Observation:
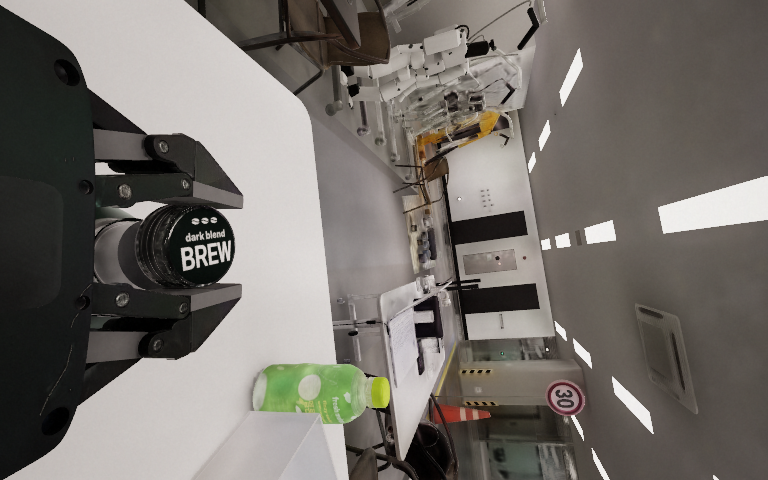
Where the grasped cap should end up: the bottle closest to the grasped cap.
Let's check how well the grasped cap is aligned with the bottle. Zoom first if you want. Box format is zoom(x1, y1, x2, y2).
zoom(70, 190, 230, 350)
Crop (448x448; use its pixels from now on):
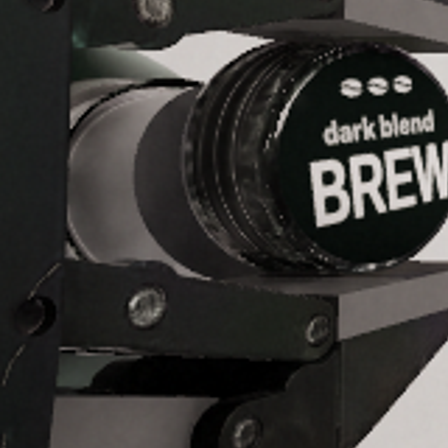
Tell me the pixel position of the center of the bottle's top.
[245, 181]
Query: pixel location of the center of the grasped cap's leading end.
[297, 156]
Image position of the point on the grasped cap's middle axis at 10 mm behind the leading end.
[343, 156]
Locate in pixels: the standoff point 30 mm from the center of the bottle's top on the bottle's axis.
[387, 156]
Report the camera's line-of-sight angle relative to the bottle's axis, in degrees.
38
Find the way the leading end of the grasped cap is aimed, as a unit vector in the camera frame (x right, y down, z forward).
[-0.95, 0.01, 0.31]
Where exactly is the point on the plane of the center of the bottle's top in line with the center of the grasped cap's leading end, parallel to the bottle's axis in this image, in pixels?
[255, 164]
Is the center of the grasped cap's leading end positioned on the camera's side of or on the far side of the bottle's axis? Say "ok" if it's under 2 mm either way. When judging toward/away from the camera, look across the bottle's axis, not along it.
far side
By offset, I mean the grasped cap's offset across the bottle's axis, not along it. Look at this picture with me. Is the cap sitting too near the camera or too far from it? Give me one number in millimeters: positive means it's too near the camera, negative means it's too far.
-2.5 mm
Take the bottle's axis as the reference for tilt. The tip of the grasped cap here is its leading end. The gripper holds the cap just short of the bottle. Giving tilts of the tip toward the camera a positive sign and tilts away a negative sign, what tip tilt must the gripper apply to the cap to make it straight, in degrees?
+2°
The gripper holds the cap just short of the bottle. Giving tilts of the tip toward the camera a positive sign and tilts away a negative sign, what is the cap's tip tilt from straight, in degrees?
-2°
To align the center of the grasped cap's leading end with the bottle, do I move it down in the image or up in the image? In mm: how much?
2.5 mm down
